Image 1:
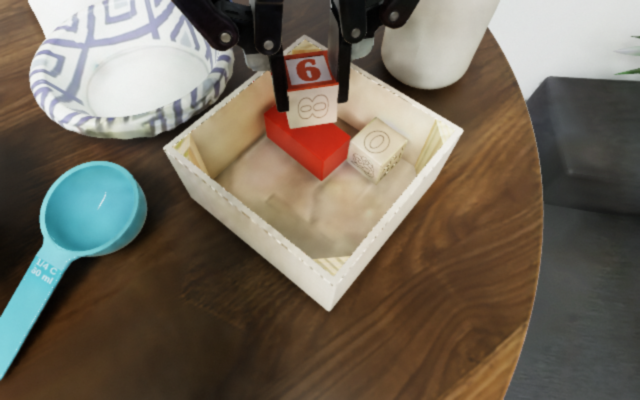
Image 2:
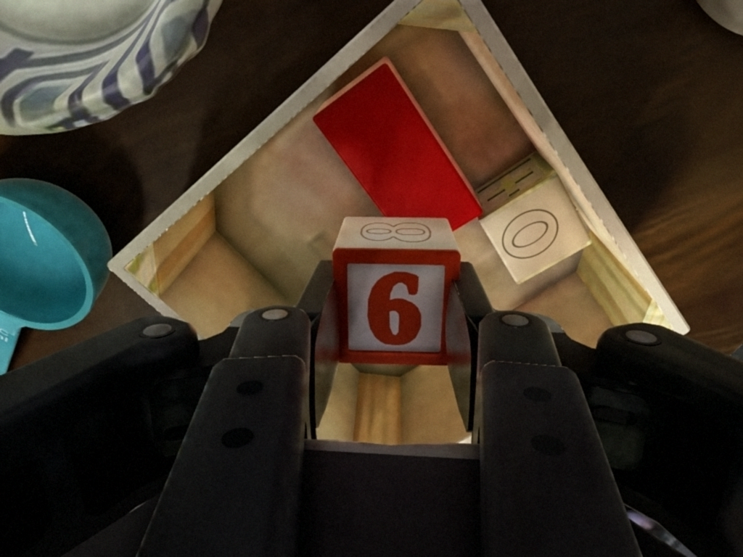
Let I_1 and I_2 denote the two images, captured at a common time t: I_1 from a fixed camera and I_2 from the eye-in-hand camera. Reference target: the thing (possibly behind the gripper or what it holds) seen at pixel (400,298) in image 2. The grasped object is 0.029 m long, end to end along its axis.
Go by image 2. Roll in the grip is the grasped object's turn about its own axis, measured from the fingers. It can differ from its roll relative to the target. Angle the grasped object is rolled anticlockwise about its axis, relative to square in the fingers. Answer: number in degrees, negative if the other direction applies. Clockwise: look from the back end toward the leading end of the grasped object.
0
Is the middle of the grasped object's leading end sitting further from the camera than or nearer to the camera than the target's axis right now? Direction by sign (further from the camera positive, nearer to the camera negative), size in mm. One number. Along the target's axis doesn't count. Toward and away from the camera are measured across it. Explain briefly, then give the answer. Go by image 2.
Image 2: leading end at [394, 266], target at [400, 298]
Image 1: leading end at [309, 109], target at [317, 138]
Let g be the gap along the axis, d the offset away from image 2's camera, and s the offset to the right in image 2
s ≈ -1.6 mm
In image 2 it looks -9.1 mm out along the axis: 0.5 g + 0.86 d + 0.01 s = -9.1
In image 1 it looks 17.6 mm out along the axis: 0.59 g - 0.79 d + 0.19 s = 17.6
Solving: g = 9.1 mm, d = -15.9 mm
So: -15.9
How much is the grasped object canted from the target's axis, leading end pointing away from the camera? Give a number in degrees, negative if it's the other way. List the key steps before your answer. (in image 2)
Leading end at [394, 266]
20 mm back along its center line: [394, 294]
If it were straight, that would be at [394, 302]
The difference has a component of 8.1 px nearer to the camera
At about 3.48 px/mm, that's 8.1 / 3.48 = 2.3 mm
Its back end leans asin(2.3 / 20) = 7° that way, so its leading end points further from the camera
So: 7
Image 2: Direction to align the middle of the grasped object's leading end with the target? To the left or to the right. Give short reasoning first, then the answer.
Leading end at [394, 266], target at [400, 298]
Gap along the axis ≈ 9.2 mm
Pushed straight in, it lands at [395, 252]
Its miss has a component of 5.3 px to the left
Scale that way ≈ 3.26 px/mm
Offset = 5.3 / 3.26 = 1.6 mm
So: right
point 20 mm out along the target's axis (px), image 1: [317, 117]
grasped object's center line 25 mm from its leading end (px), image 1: [308, 75]
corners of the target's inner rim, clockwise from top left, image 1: [172, 147], [305, 39], [454, 130], [333, 276]
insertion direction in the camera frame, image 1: [-0.02, 0.46, 0.89]
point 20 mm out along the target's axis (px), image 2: [400, 334]
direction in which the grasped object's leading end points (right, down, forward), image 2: [0.05, -0.36, 0.93]
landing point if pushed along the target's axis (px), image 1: [309, 119]
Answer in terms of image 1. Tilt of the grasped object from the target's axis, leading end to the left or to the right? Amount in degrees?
right, 1 deg
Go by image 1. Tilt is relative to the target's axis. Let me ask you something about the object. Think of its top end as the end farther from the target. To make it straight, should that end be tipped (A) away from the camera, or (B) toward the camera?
B
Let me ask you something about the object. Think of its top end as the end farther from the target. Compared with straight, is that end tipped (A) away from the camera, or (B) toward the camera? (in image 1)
A
